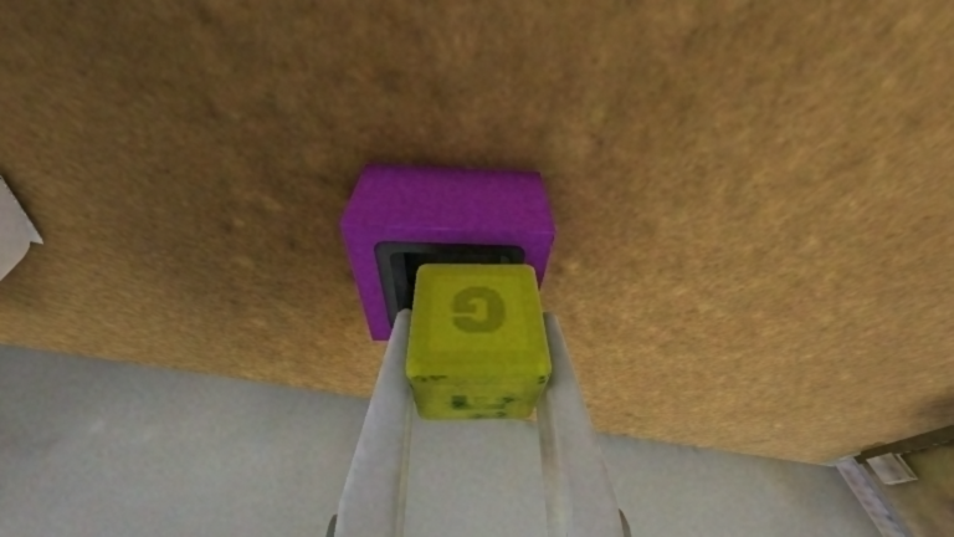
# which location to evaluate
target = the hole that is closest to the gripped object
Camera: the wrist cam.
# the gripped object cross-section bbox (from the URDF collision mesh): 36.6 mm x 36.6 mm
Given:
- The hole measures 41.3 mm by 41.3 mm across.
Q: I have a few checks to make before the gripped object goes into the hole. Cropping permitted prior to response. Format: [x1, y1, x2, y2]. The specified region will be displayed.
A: [320, 140, 620, 440]
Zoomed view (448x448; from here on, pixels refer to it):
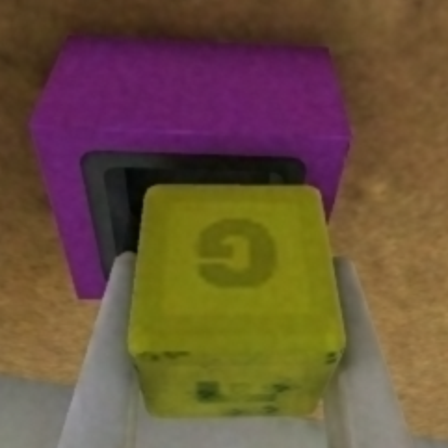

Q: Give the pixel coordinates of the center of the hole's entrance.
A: [194, 229]

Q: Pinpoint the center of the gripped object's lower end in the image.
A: [230, 231]

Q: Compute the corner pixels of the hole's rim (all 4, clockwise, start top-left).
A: [101, 166], [285, 172], [267, 279], [120, 276]

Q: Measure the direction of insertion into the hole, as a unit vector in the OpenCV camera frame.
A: [-0.01, -0.71, 0.71]

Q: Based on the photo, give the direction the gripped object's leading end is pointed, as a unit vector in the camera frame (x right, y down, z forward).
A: [-0.02, -0.76, 0.65]

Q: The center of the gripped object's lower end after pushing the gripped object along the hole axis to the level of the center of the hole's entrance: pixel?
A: [230, 207]

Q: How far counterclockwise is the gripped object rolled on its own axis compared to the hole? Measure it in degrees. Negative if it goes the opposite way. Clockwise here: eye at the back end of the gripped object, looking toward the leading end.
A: 1

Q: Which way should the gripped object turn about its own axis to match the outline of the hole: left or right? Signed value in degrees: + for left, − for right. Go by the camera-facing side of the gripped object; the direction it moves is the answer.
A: -1

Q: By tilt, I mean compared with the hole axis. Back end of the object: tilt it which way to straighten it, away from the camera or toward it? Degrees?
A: Toward the camera, 5°

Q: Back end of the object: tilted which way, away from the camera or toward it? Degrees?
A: Away from the camera, 5°

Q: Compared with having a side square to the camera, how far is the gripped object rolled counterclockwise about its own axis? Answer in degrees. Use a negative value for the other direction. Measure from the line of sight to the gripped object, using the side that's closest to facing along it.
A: -3

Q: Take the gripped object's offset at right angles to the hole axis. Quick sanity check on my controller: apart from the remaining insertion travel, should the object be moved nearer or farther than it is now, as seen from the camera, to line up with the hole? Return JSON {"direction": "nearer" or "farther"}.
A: {"direction": "farther"}

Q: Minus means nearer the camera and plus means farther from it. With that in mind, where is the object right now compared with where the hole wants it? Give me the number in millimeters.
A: -8.5 mm
